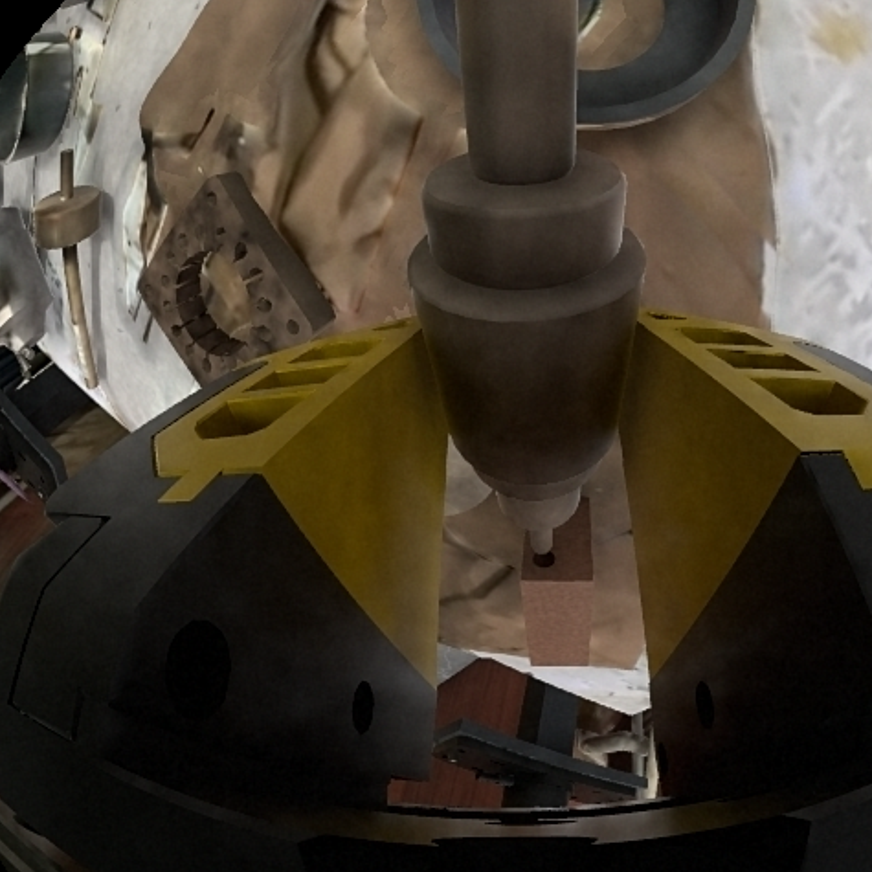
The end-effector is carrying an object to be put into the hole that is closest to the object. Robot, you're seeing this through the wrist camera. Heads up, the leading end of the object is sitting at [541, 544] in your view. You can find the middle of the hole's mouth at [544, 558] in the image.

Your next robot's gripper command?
Tilt the object's back end 20° away from the camera, pivoting on its leading end. Move the object 1.5 mm toward the camera. Then slide it straight in.
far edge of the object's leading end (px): [541, 535]
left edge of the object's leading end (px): [531, 545]
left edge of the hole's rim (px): [532, 559]
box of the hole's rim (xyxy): [532, 550, 555, 567]
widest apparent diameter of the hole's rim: 23 px
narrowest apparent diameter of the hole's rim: 17 px
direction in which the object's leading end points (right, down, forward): [0.00, 0.55, 0.84]
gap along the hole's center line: 5.2 mm
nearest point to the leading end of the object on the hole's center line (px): [543, 548]
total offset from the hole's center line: 1.6 mm
